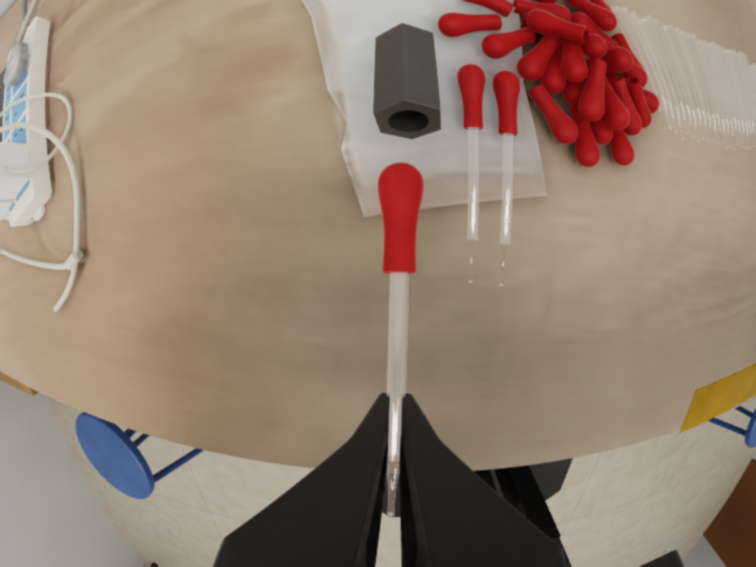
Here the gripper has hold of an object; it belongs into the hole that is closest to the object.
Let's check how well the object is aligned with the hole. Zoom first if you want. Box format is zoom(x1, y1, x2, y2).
zoom(230, 30, 560, 360)
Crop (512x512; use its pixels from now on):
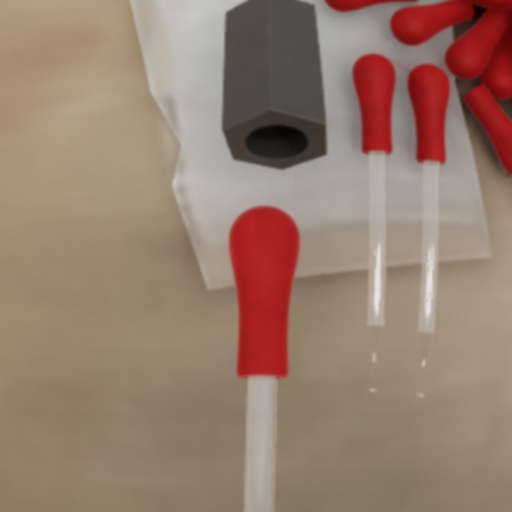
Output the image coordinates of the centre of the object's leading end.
(264, 209)
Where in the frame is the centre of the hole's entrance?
(276, 142)
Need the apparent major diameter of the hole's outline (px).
64
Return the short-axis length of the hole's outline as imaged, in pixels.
33
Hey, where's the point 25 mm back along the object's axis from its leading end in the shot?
(263, 317)
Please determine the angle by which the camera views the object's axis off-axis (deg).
64
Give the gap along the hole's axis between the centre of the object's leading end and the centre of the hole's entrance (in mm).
24
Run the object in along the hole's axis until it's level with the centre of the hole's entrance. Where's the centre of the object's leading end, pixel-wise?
(263, 121)
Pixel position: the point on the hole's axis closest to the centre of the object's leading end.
(278, 226)
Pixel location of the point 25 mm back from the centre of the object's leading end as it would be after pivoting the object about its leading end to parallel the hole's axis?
(264, 317)
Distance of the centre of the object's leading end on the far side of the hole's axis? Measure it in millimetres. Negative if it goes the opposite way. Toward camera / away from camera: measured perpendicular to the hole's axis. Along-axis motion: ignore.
-10
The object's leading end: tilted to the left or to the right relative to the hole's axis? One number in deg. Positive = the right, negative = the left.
1
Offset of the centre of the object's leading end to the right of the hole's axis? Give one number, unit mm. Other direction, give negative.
-3
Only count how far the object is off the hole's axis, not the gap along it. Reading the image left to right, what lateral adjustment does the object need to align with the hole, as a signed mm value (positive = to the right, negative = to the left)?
+3 mm
